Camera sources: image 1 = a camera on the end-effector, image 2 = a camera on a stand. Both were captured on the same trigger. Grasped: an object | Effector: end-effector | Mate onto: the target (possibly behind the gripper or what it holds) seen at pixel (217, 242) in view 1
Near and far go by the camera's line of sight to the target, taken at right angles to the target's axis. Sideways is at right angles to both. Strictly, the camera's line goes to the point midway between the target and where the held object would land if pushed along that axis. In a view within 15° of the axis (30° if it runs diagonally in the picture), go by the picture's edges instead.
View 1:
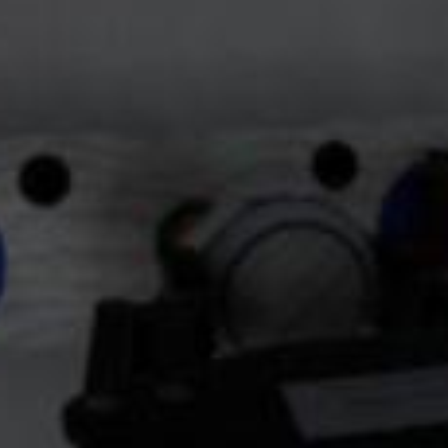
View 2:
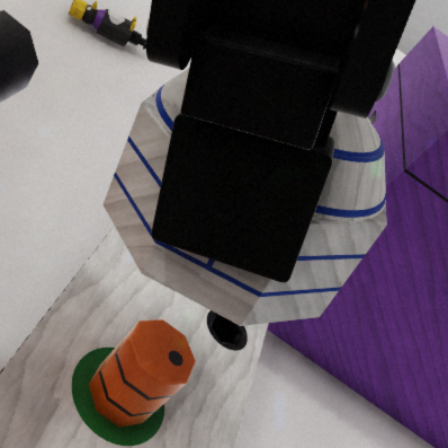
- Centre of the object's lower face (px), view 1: (268, 271)
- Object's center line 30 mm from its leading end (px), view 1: (301, 301)
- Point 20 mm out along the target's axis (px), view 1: (238, 240)
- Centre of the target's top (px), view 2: (164, 349)
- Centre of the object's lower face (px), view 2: (218, 237)
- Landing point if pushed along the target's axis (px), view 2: (130, 337)
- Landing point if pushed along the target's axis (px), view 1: (230, 271)
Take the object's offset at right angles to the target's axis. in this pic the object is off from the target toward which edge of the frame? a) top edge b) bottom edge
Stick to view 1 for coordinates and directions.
b
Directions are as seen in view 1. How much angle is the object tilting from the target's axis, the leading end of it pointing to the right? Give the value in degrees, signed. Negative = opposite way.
4
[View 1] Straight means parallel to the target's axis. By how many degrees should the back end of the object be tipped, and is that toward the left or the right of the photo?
4°, toward the right.
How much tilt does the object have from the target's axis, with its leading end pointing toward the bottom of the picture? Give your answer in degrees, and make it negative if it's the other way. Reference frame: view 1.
-11
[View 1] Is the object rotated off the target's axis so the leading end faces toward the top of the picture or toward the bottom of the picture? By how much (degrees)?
Up, 11°
